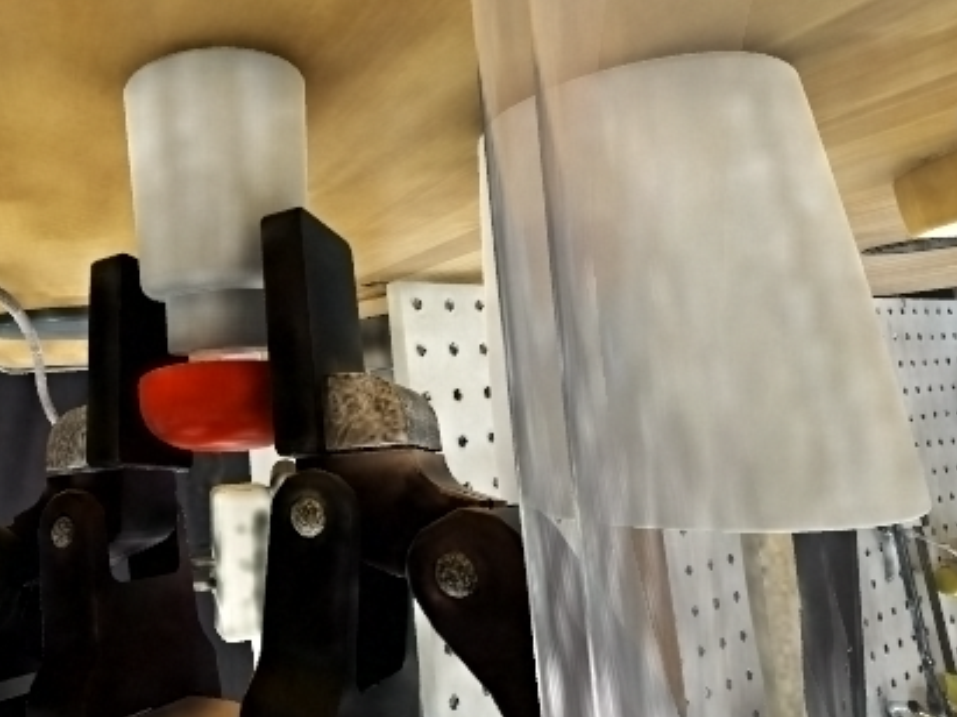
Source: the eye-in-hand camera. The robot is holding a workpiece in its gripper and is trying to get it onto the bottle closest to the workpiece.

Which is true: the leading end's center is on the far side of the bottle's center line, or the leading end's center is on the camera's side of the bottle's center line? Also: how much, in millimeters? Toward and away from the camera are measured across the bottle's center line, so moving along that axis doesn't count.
Unclear from this view: somewhere between 17 mm to the camera's side and 13 mm to the far side. I'd look again from closer, or from another side.
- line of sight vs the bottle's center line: 86.7 degrees

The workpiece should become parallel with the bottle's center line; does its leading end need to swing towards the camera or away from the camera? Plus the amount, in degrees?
towards, 9.6 degrees
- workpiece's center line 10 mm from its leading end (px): (228, 436)
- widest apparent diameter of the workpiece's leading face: 175 px
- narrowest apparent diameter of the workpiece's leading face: 34 px
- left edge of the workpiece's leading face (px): (139, 380)

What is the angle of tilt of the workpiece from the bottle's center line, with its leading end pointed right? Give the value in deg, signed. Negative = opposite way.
1.0
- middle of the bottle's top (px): (229, 351)
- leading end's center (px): (225, 377)
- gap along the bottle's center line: 5 mm
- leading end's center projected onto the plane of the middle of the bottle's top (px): (224, 350)
